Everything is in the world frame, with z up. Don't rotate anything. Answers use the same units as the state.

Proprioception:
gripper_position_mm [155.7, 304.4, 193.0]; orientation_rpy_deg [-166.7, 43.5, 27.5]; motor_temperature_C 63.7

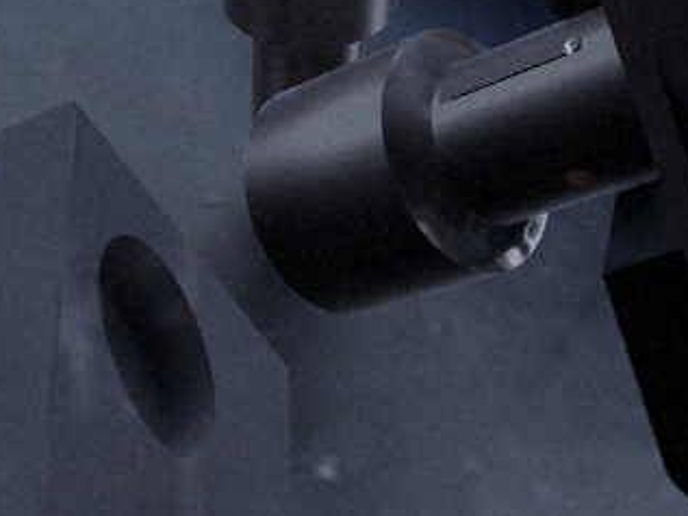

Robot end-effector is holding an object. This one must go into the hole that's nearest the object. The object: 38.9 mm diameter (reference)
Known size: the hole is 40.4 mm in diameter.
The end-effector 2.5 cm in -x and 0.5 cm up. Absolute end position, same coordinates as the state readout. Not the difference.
[130.7, 304.4, 198.0]
